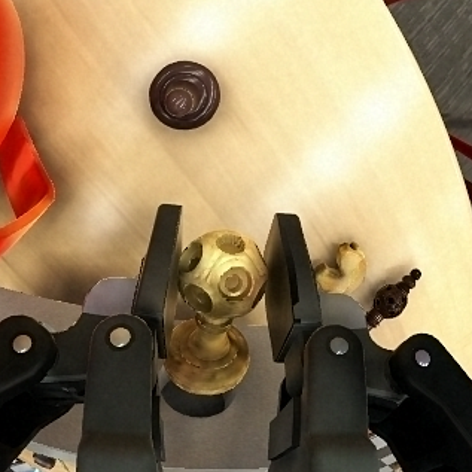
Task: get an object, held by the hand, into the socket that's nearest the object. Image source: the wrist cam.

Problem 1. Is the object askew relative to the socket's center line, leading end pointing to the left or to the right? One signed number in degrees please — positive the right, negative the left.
3

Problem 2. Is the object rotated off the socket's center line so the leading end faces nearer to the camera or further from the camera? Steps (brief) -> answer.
Leading end at (205, 360)
50 mm back along its center line: (226, 263)
If it were straight, that would be at (229, 281)
The difference has a component of 17.1 px further from the camera
At about 2.74 px/mm, that's 17.1 / 2.74 = 6.2 mm
Its rear end leans asin(6.2 / 50) = 7° that way, so its leading end points nearer to the camera
=> nearer

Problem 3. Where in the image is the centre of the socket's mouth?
(199, 380)

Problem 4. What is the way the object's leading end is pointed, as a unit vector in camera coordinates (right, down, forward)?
[-0.12, 0.91, 0.41]

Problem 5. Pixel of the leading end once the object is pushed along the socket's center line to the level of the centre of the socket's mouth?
(199, 379)

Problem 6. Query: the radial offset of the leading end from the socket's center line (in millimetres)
0.4
